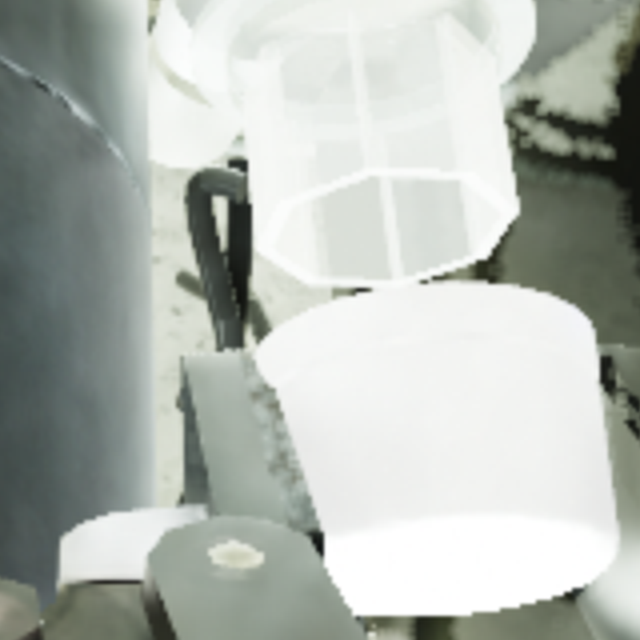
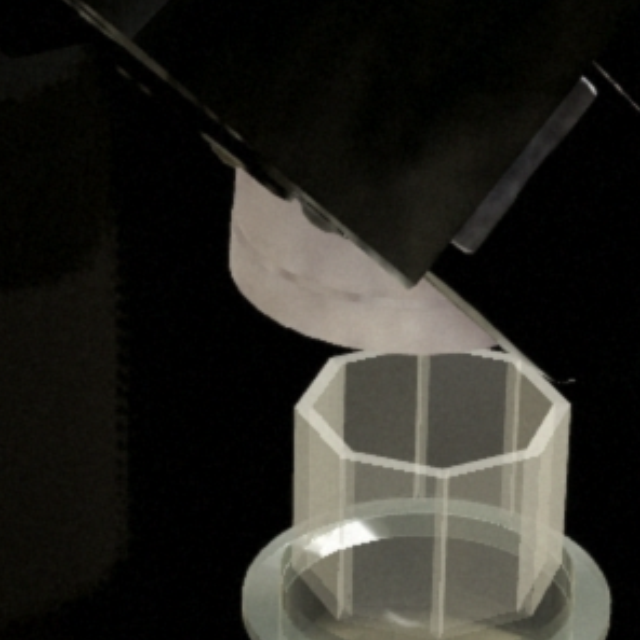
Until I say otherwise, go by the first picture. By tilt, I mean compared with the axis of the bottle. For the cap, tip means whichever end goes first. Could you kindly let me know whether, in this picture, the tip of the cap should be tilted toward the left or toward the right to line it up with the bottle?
The tip should be tilted toward the left.
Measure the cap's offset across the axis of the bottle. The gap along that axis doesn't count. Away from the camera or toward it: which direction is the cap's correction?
Away from the camera.
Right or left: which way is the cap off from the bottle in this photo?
It's off to the right.
